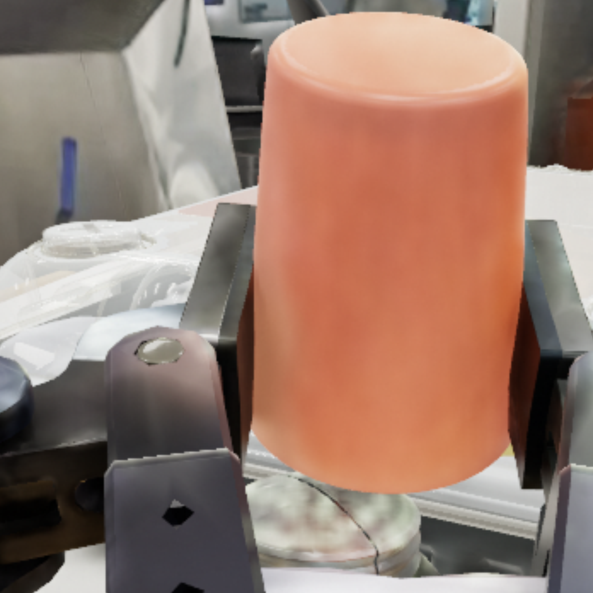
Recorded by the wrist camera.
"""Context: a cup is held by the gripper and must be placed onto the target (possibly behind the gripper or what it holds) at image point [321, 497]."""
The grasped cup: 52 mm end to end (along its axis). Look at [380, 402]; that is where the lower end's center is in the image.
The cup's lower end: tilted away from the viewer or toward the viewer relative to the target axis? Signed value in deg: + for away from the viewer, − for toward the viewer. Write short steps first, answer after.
If it were straight, the cup would be seen about 69° from end-on
It's seen about 52° from end-on
Its back end leans 69 - 52 = 17° toward the viewer, so its lower end points away from the viewer
Answer: 17

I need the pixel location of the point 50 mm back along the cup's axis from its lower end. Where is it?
[397, 67]

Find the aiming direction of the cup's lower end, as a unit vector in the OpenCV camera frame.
[-0.04, 0.78, 0.62]

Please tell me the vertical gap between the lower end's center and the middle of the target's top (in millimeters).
15.8 mm
